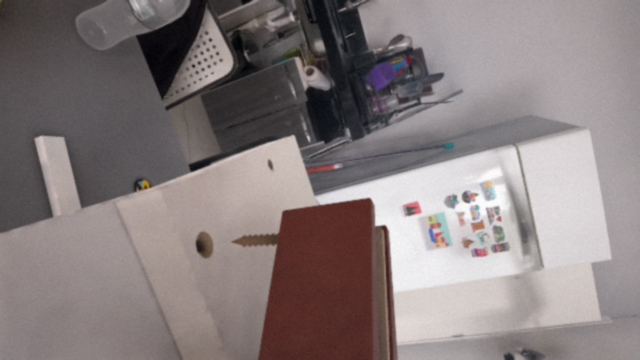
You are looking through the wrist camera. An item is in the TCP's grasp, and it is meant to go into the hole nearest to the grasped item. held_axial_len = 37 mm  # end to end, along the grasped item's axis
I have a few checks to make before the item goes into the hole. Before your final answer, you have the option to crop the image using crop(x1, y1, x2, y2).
crop(180, 200, 290, 310)
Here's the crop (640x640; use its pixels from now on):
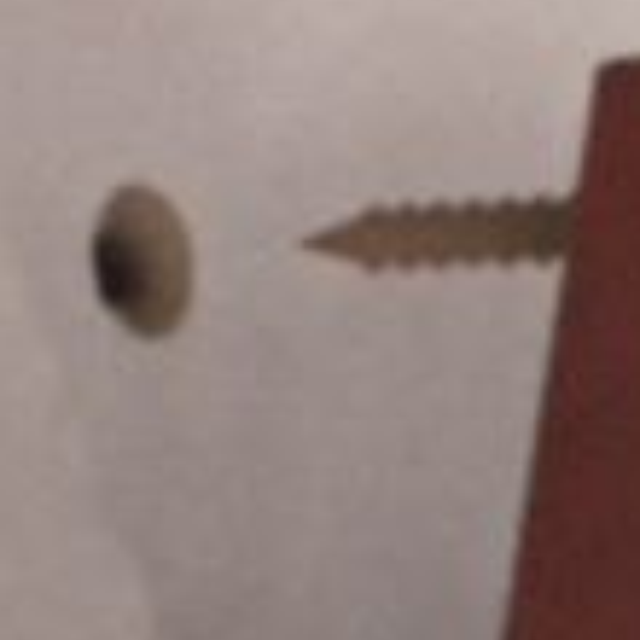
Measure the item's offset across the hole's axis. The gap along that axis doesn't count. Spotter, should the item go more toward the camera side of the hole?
Yes
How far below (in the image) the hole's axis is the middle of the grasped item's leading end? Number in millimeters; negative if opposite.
+0.8
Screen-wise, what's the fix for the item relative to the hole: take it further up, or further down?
Take it further up on the screen.
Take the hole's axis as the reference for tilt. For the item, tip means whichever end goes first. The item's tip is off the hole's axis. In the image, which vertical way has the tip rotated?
Up
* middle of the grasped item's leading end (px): [292, 244]
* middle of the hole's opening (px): [144, 261]
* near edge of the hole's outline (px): [101, 271]
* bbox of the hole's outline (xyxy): [100, 195, 186, 328]
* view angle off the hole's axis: 53 degrees
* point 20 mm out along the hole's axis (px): [506, 178]
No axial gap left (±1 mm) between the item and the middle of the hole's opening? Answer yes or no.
no
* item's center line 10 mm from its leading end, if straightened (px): [469, 204]
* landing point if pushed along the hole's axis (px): [195, 266]
